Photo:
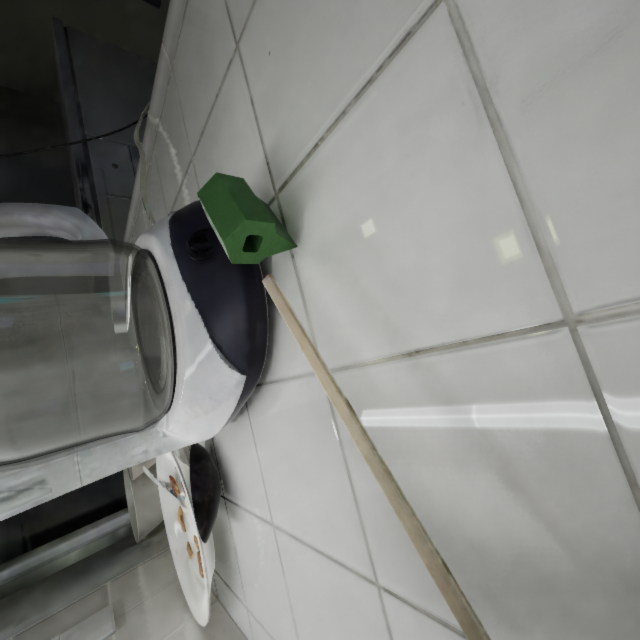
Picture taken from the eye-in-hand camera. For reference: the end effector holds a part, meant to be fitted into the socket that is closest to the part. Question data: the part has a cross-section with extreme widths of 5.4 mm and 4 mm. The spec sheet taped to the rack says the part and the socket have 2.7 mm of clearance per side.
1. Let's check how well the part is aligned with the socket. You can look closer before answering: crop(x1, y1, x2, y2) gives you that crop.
crop(210, 220, 320, 330)
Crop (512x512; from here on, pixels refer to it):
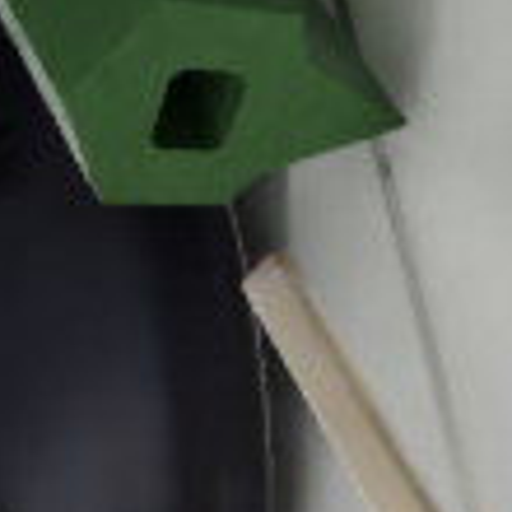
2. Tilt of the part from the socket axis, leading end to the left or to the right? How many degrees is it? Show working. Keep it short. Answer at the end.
Leading end at (268, 274)
20 mm back along its center line: (353, 418)
If it were straight, that would be at (355, 419)
The difference has a component of 1.0 px to the left
At about 10.63 px/mm, that's 1.0 / 10.63 = 0.1 mm
Its rear end leans asin(0.1 / 20) = 0° that way
Final answer: 0 degrees
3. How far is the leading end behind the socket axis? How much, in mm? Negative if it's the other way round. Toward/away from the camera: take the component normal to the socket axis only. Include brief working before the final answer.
Leading end at (268, 274), socket at (198, 111)
Gap along the axis ≈ 25.5 mm
Pushed straight in, it lands at (173, 114)
Its miss has a component of 10.4 px toward the viewer
Scale that way ≈ 6.88 px/mm
Offset = 10.4 / 6.88 = 1.5 mm
Final answer: -1.5
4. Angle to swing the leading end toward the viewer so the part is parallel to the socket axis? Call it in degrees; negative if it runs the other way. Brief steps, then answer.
Leading end at (268, 274)
20 mm back along its center line: (353, 418)
If it were straight, that would be at (355, 419)
The difference has a component of 1.6 px toward the viewer
At about 5.56 px/mm, that's 1.6 / 5.56 = 0.3 mm
Its rear end leans asin(0.3 / 20) = 1° that way, so its leading end points away from the viewer
Final answer: +1
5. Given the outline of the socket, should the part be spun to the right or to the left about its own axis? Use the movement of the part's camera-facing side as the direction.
left
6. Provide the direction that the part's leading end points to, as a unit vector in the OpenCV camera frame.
[-0.48, -0.75, 0.46]
